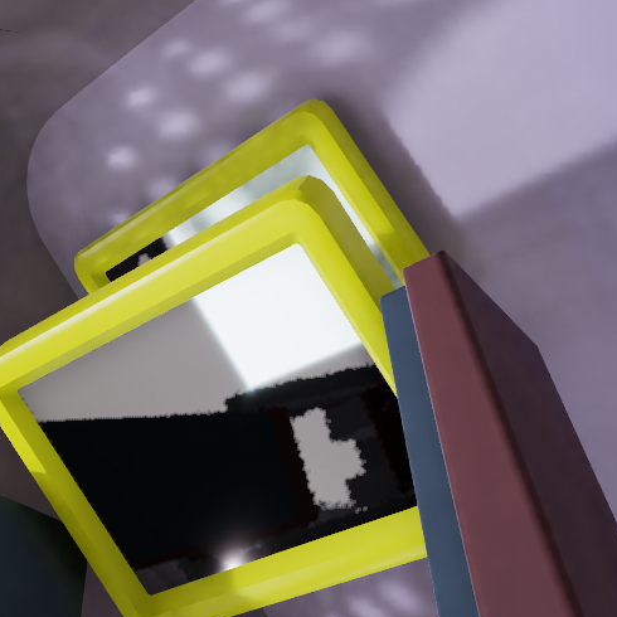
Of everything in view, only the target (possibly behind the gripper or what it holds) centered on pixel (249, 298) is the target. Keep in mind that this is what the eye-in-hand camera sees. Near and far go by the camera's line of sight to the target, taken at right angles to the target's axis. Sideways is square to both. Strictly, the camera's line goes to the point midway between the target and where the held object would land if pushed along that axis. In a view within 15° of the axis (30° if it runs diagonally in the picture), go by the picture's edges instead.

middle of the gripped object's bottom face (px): (232, 408)
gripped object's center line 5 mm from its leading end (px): (218, 433)
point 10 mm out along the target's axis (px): (228, 328)
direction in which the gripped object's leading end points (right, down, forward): [0.32, -0.22, 0.92]
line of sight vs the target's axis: 32°
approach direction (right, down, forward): [0.33, -0.22, 0.92]
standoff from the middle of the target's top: 28.0 mm
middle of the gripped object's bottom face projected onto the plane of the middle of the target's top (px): (293, 307)
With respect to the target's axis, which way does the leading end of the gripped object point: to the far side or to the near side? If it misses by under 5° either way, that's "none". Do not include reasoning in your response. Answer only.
none
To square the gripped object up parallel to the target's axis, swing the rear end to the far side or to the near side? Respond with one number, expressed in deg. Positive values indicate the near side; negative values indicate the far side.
0
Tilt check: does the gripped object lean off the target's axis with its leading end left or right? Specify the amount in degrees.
0°
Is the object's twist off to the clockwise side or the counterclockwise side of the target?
clockwise
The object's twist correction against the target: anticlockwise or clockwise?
The twist correction is anticlockwise.
